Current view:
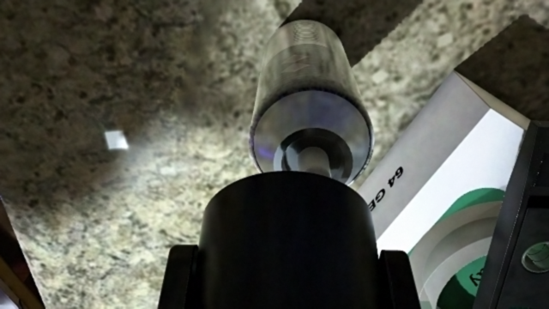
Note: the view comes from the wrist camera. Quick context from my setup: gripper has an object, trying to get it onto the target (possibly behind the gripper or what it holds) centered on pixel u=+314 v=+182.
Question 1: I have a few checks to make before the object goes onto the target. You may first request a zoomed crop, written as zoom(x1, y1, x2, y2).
zoom(160, 19, 450, 309)
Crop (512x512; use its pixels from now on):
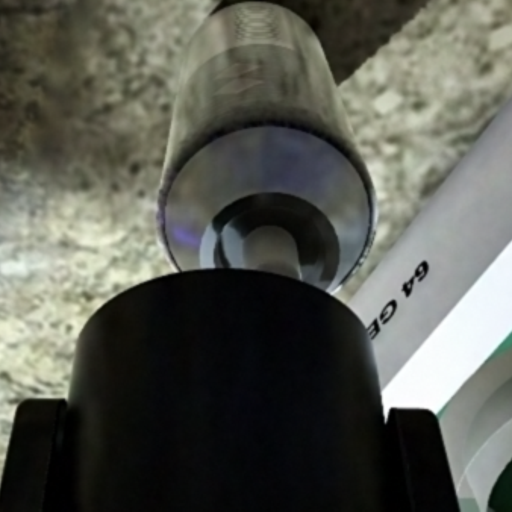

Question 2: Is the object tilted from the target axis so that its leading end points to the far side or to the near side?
Near side

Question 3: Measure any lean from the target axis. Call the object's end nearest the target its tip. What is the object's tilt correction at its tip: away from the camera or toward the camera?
The tip needs 19° away from the camera.

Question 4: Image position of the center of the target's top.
[272, 289]

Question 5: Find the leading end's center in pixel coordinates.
[223, 367]

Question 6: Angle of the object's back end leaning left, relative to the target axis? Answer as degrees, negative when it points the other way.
1

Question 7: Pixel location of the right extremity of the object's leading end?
[374, 364]

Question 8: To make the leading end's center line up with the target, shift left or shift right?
Right

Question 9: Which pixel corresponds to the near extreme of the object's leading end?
[215, 266]

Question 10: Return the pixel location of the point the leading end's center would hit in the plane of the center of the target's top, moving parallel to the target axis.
[224, 288]

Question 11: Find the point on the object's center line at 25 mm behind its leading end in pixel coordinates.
[223, 501]
